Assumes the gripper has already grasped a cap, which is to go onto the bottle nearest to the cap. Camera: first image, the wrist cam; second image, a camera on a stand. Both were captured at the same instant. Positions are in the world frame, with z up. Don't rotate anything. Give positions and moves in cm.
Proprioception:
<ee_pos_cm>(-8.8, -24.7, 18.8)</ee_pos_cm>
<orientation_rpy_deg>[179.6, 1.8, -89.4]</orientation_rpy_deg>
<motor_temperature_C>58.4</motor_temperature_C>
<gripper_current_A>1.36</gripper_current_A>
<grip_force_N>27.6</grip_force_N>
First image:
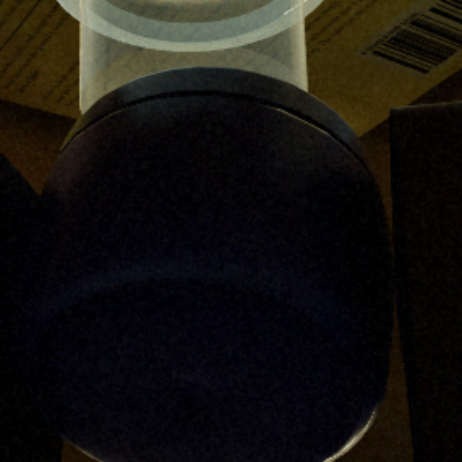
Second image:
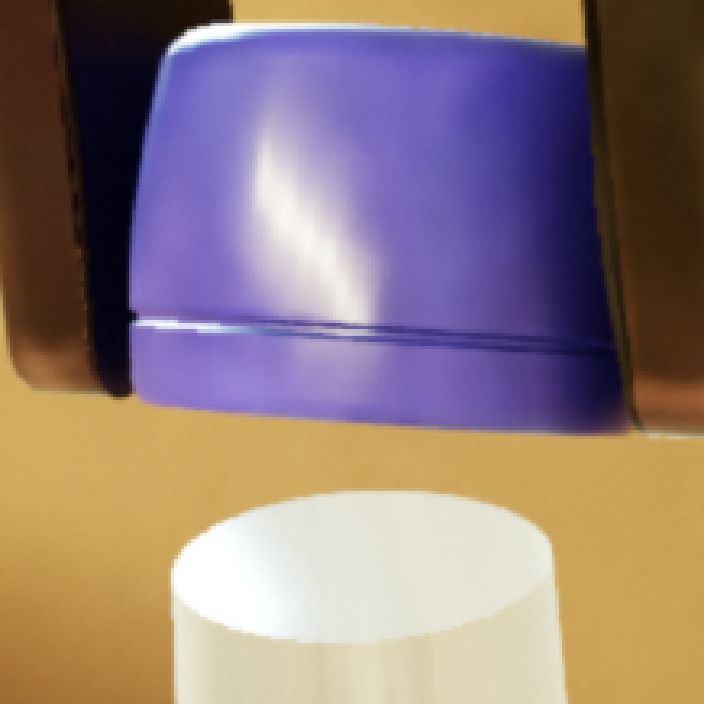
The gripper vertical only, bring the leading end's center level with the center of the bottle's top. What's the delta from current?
(0.0, 0.0, -0.9)
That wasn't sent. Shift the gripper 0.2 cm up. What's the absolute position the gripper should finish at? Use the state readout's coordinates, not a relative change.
(-8.8, -24.7, 19.0)
